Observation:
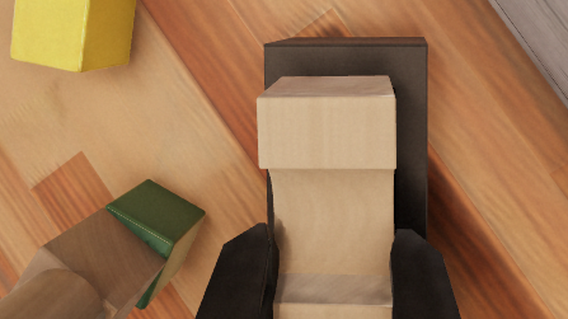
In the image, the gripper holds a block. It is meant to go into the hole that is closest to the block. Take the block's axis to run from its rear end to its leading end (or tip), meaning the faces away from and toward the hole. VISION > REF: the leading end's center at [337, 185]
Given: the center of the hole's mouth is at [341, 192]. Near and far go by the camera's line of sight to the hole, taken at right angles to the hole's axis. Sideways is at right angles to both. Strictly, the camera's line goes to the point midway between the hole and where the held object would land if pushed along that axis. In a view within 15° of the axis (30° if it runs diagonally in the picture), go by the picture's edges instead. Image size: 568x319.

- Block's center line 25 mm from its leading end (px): [330, 228]
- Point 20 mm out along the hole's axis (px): [330, 220]
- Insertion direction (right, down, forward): [0.17, -0.07, 0.98]
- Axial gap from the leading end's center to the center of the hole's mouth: 14 mm
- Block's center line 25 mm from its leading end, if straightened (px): [320, 226]
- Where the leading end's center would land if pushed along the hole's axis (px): [343, 169]
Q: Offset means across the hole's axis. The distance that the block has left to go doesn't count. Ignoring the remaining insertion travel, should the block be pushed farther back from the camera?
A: Yes.
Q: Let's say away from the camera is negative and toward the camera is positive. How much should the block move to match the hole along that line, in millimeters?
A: -7 mm
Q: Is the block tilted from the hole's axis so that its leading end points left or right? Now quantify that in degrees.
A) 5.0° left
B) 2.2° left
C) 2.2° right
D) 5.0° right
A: A
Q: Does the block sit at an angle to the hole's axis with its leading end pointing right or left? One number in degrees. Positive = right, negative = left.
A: -5.0
